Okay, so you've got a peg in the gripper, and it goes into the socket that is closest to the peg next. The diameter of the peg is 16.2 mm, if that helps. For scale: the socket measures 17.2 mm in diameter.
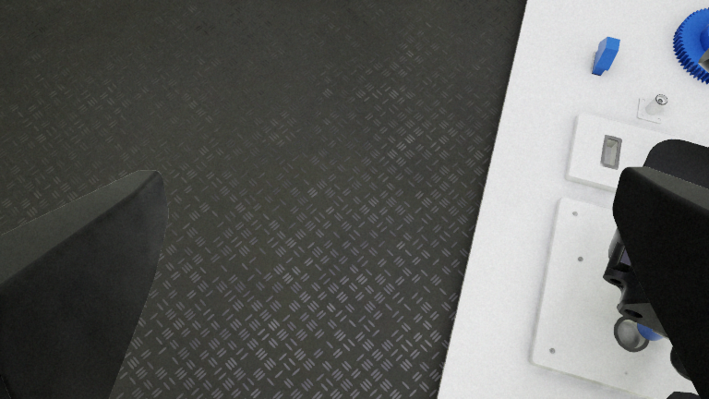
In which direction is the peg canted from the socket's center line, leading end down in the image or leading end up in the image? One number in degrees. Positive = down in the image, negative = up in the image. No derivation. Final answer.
4
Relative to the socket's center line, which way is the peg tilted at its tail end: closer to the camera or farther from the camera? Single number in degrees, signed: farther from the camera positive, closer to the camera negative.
-9
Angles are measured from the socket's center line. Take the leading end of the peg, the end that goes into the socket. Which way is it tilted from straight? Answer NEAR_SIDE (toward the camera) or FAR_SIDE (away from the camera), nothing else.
FAR_SIDE
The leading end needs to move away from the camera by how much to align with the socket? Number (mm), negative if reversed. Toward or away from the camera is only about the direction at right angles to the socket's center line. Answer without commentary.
-8
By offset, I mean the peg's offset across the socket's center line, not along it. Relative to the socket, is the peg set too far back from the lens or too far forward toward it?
Too far back from the lens, 8 mm.
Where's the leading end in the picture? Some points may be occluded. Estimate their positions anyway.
(651, 327)
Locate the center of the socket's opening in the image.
(631, 333)
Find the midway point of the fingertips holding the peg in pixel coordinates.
(667, 318)
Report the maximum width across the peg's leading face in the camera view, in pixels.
31
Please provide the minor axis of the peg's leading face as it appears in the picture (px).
26
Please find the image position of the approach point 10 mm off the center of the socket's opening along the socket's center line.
(639, 331)
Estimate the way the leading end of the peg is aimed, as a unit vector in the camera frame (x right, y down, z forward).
[0.16, 0.37, 0.92]
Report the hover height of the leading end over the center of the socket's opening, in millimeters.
9
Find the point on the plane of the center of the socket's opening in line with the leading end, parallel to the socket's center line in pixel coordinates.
(644, 329)
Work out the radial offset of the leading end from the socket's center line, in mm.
8
